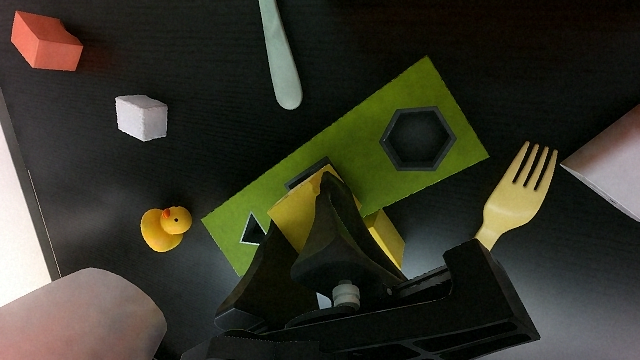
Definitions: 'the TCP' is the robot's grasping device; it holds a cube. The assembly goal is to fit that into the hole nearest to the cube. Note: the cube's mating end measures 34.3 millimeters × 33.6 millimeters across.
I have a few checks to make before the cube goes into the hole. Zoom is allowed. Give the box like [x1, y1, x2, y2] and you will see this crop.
[250, 90, 410, 250]
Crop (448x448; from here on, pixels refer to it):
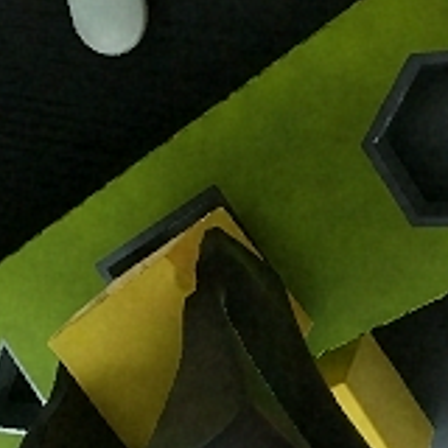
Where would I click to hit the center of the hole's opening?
(198, 295)
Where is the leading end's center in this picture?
(210, 300)
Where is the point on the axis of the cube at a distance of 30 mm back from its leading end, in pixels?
(166, 360)
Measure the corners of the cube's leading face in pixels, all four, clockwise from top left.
(114, 279), (224, 201), (313, 323), (198, 389)
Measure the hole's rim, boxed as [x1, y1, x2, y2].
[105, 196, 298, 384]
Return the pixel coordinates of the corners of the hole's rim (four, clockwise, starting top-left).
(105, 267), (215, 196), (298, 325), (182, 384)
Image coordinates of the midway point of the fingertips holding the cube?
(183, 301)
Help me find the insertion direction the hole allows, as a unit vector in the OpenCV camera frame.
[0.37, -0.29, 0.88]
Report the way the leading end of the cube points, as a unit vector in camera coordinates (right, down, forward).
[0.30, -0.32, 0.90]
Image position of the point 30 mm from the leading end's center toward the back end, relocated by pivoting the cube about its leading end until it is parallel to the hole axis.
(155, 354)
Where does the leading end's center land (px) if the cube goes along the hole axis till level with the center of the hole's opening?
(215, 296)
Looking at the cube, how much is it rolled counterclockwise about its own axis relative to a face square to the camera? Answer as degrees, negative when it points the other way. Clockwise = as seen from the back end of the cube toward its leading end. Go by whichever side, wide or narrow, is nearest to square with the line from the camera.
-18
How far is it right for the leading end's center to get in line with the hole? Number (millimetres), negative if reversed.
-4.4
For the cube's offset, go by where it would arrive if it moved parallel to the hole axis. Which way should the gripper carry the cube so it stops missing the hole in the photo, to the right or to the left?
It should carry it to the left.
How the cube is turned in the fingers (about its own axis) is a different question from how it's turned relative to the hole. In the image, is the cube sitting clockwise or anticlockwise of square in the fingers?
clockwise
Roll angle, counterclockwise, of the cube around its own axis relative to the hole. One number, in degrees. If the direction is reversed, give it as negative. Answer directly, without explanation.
+2
